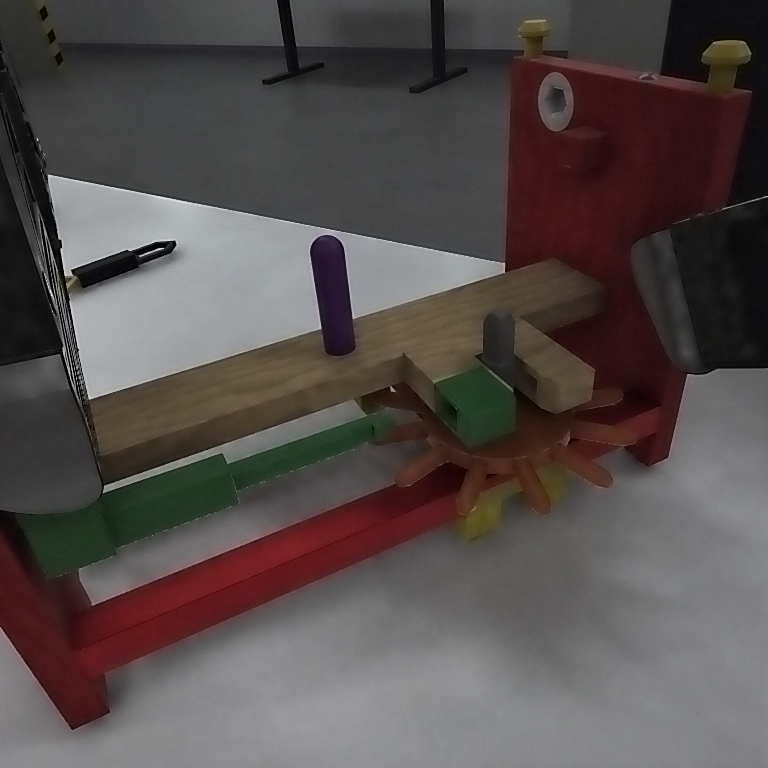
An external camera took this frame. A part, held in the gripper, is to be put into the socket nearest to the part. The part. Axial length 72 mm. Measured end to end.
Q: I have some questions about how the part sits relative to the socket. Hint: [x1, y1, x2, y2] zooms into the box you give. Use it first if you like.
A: [250, 270, 480, 500]
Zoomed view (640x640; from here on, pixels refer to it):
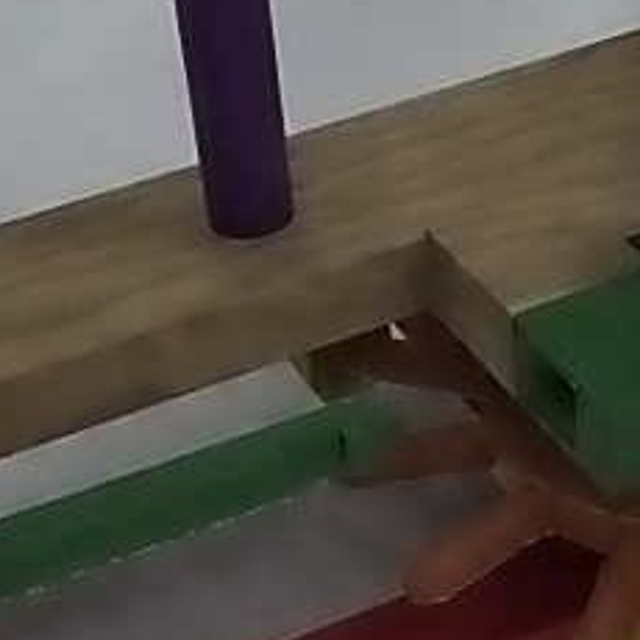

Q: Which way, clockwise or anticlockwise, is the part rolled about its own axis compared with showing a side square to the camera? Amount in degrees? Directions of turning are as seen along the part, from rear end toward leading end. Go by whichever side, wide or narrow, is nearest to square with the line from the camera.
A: clockwise, 32 degrees

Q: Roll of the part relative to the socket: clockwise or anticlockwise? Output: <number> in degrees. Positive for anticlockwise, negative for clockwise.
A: 9
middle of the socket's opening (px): [552, 397]
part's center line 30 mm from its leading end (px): [30, 549]
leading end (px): [400, 419]
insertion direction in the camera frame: [0.89, -0.32, 0.31]

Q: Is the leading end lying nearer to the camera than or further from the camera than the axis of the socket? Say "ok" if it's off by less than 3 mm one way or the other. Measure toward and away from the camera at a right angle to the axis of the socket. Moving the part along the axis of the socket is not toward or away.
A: ok

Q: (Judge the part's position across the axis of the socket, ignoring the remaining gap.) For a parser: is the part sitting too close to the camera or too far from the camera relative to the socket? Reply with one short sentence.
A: It is too close to the camera.
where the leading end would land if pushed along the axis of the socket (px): [546, 363]

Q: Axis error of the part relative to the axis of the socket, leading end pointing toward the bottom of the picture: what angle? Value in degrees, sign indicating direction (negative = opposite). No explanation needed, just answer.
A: 2
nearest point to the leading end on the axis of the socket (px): [407, 454]
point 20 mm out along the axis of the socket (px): [330, 484]
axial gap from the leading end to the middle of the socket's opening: 13.2 mm
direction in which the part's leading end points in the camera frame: [0.90, -0.30, 0.30]
